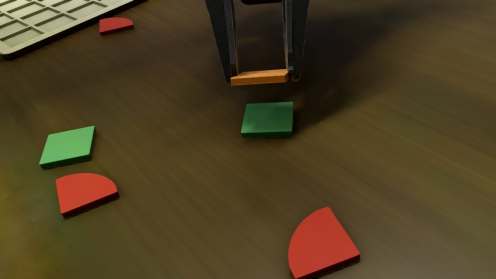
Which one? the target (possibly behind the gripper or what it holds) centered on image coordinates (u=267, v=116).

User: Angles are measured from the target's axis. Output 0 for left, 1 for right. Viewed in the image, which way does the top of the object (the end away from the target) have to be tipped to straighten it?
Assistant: 0
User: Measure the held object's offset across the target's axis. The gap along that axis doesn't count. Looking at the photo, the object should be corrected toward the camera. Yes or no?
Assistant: No
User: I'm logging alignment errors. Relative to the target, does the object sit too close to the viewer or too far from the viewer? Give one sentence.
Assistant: It sits too close to the viewer.
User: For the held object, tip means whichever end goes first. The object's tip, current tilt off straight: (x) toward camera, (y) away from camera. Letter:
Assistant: x
